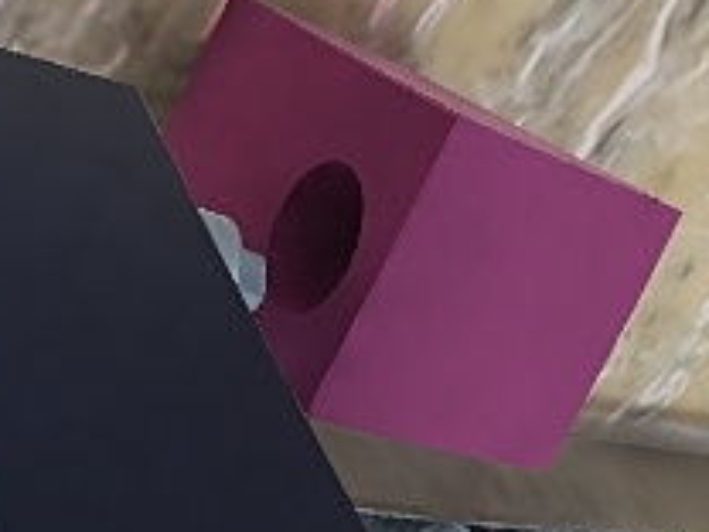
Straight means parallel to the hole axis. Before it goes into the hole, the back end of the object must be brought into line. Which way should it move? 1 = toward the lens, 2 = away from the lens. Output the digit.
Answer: 1

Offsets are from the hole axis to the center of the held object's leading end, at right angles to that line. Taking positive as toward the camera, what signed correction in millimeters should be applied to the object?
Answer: +2 mm

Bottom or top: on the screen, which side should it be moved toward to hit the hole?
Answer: top

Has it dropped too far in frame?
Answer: Yes

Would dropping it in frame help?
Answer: No
